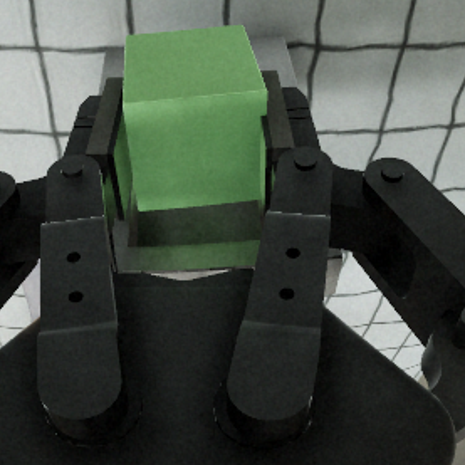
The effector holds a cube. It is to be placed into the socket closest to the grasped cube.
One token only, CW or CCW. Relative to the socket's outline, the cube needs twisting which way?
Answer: CW
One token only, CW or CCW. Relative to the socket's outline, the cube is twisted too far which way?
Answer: CCW
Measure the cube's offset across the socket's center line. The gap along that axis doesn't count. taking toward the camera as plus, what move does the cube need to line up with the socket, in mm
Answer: +4.4 mm
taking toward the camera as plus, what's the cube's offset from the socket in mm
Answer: -4.4 mm
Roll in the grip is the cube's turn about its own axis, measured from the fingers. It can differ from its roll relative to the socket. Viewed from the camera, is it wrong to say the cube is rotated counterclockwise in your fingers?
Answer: No
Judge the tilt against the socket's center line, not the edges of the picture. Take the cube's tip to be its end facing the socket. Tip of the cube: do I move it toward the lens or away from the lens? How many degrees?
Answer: Away from the lens, 6°
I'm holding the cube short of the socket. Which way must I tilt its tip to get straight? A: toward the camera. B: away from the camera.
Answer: B
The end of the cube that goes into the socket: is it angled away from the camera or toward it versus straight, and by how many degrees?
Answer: Toward the camera, 6°
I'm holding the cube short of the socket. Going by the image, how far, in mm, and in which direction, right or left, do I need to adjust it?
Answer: 0.8 mm, left
